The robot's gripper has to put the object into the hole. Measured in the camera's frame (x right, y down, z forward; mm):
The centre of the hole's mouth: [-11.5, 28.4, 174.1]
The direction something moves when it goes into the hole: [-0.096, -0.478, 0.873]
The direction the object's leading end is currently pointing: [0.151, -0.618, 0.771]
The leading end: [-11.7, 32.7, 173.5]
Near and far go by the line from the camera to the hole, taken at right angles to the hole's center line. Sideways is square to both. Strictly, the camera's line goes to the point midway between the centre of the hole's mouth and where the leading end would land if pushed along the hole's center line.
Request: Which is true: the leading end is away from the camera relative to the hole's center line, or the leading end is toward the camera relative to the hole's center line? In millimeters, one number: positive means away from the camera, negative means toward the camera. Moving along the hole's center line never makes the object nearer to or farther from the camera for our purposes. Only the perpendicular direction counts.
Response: 3
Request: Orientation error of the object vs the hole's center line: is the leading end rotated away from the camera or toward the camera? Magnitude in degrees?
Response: Toward, 10°
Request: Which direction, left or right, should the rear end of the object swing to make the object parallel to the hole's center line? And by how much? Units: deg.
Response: Right, 14°
